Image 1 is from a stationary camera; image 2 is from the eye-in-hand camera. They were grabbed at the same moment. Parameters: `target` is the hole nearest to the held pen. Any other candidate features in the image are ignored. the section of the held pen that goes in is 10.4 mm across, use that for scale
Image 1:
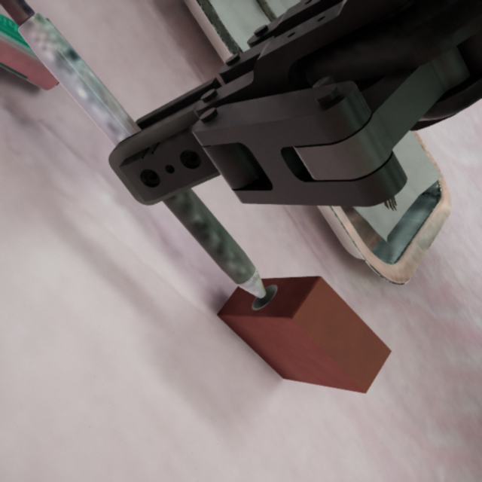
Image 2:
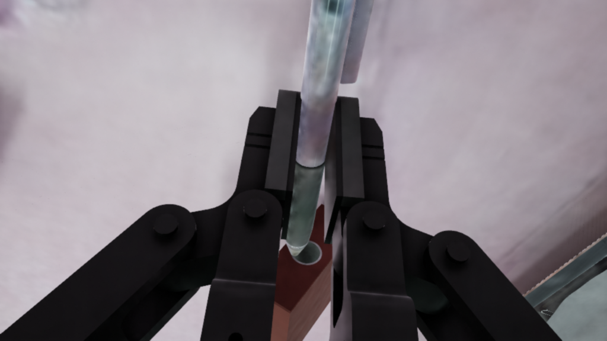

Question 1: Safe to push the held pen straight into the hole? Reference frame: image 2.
No. Tilt the held pen's back end 4.3° to the far side, pivoting on its leading end. Shift the held pen 4.6 mm right and 4.1 mm to the far side. Then push it straight in.

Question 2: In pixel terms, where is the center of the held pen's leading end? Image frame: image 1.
(263, 295)

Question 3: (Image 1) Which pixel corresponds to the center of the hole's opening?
(264, 297)

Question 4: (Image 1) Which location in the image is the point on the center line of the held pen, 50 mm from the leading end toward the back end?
(176, 194)

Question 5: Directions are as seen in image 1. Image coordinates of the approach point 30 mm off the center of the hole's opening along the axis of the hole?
(210, 243)

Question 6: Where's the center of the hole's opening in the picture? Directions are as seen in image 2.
(306, 252)

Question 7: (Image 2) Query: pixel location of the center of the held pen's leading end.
(294, 253)

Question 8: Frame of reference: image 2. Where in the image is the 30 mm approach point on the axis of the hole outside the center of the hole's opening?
(314, 199)

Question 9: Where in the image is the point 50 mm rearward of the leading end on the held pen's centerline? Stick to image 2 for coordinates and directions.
(308, 163)

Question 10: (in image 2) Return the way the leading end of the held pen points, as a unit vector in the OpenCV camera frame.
[-0.10, 0.69, 0.72]

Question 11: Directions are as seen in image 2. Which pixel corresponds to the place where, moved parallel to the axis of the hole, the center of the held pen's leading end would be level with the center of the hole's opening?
(293, 258)

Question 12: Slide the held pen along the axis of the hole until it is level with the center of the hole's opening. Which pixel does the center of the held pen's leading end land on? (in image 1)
(269, 301)
